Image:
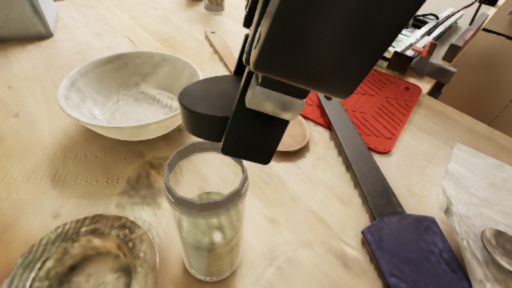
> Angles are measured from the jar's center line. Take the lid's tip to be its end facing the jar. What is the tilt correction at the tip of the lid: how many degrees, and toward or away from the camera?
12.6° away from the camera
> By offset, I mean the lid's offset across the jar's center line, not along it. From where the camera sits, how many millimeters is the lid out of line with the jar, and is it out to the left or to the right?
15 mm, to the right
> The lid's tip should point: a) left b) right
a
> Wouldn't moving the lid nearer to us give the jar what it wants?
Yes
